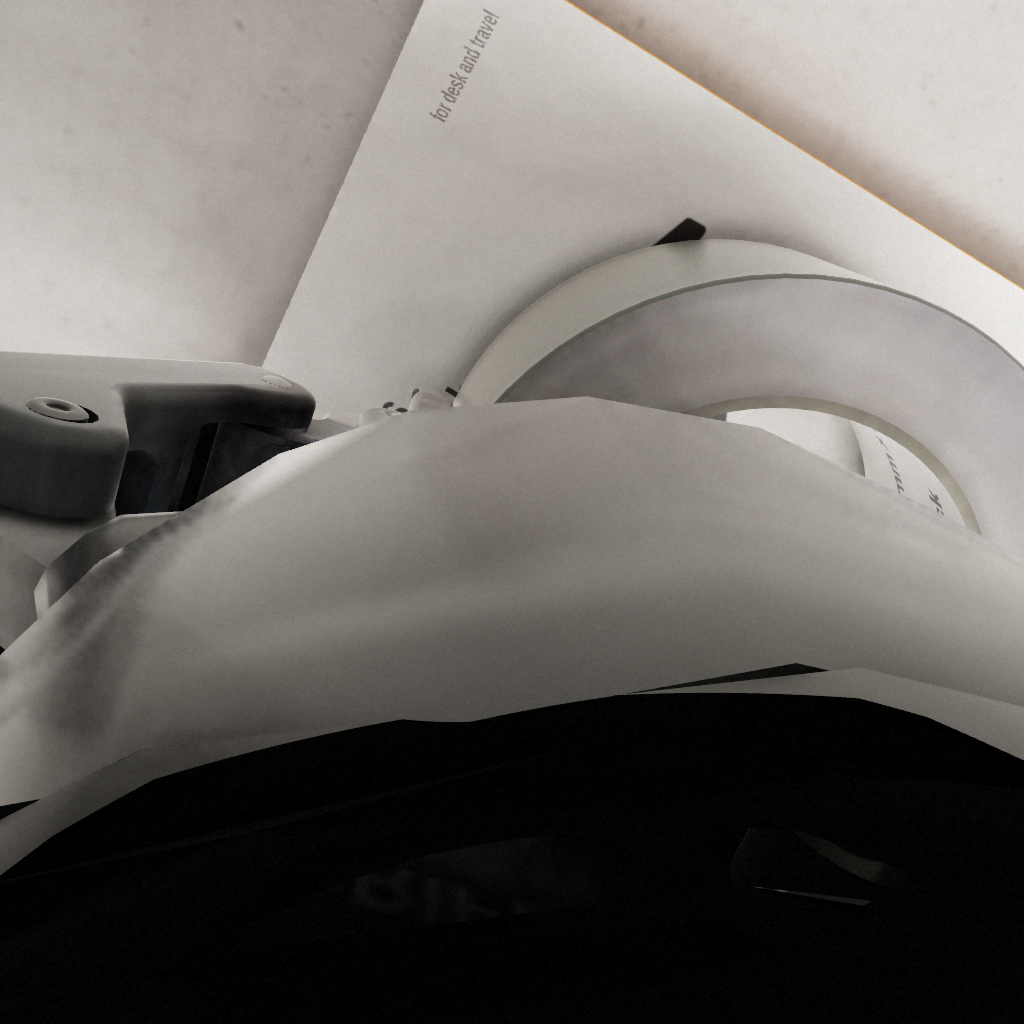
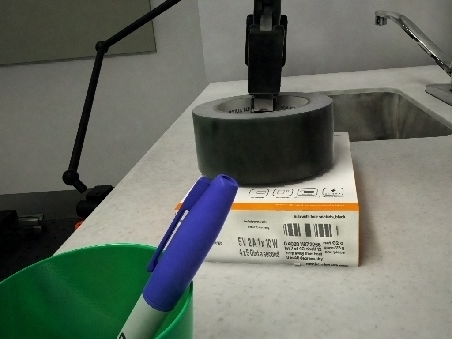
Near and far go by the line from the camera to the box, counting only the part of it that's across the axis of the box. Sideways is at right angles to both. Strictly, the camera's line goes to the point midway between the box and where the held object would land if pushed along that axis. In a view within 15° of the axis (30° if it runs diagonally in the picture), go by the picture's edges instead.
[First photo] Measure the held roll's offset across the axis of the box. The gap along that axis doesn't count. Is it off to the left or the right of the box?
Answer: left
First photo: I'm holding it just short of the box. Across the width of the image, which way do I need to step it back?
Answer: To the right.
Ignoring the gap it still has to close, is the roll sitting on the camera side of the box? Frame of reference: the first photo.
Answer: No
